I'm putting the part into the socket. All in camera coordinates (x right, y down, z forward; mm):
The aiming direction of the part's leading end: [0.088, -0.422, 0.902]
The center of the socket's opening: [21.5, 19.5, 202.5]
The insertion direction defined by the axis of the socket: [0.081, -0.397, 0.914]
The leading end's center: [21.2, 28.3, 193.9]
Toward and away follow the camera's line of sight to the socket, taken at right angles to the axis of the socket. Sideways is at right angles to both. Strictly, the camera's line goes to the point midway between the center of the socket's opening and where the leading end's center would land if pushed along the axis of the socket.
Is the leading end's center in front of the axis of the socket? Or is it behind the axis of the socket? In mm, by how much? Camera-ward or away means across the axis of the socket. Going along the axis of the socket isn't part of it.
behind, 5 mm

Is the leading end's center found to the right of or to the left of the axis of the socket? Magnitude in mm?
0 mm

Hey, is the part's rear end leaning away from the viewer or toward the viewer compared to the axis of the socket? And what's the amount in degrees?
away, 2°

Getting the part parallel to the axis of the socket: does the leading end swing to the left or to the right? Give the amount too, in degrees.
left, 1°
